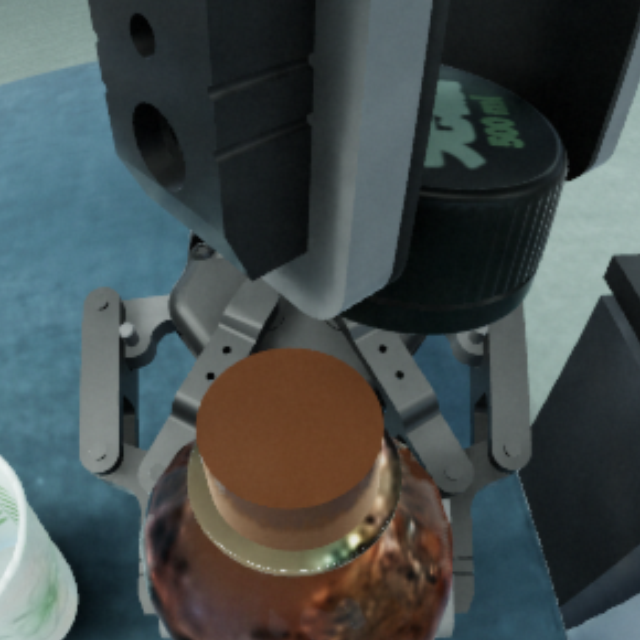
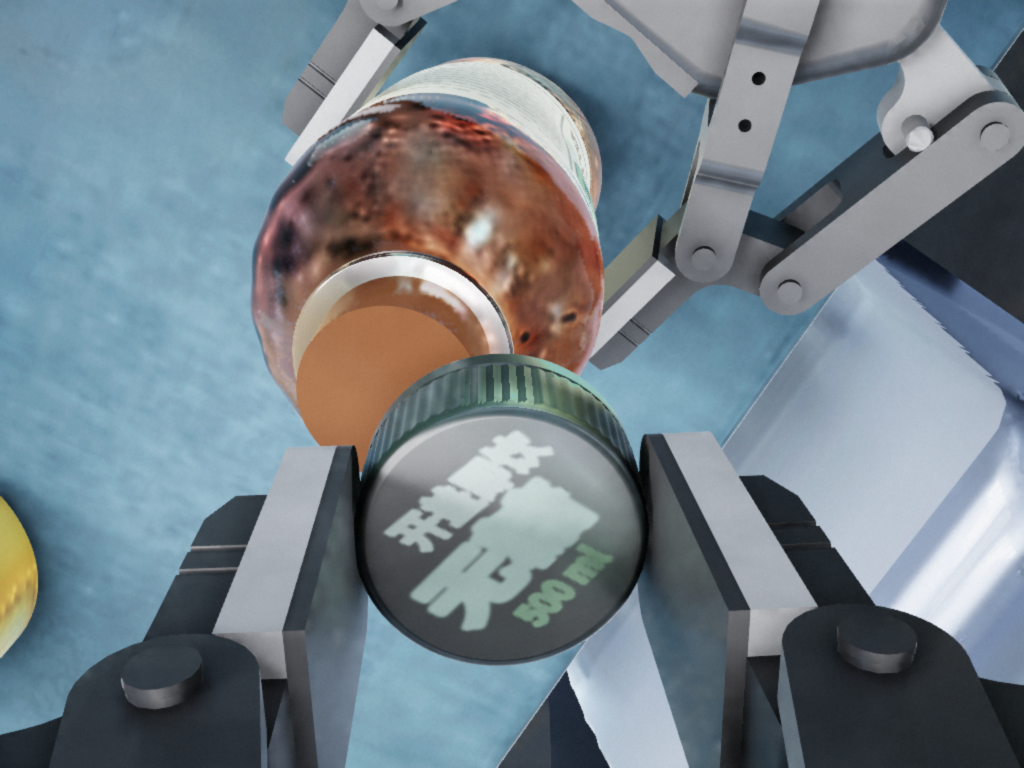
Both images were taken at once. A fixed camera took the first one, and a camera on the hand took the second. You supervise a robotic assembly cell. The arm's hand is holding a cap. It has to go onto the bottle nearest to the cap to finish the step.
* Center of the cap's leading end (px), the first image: (401,236)
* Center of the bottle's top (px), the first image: (289,421)
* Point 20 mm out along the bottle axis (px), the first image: (286,321)
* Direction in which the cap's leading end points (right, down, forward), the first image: [0.01, 0.55, 0.84]
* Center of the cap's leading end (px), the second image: (499,479)
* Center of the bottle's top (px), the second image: (388,394)
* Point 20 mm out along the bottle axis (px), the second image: (368,456)
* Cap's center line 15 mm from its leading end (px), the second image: (505,542)
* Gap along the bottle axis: 24 mm
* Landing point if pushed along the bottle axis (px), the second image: (503,401)
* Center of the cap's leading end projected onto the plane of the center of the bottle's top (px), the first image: (380,366)
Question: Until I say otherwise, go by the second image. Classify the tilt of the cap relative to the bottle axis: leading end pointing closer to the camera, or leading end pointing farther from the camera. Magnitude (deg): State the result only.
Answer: Farther, 2°
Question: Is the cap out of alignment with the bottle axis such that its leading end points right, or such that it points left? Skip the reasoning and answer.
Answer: Left
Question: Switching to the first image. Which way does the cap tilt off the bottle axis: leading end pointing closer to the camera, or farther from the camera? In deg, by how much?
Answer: Closer, 3°
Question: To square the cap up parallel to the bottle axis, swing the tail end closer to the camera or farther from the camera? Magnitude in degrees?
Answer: Closer, 3°
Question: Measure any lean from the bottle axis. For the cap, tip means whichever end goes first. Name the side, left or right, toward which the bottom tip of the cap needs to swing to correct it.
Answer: right
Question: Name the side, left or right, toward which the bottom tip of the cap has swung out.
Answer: left
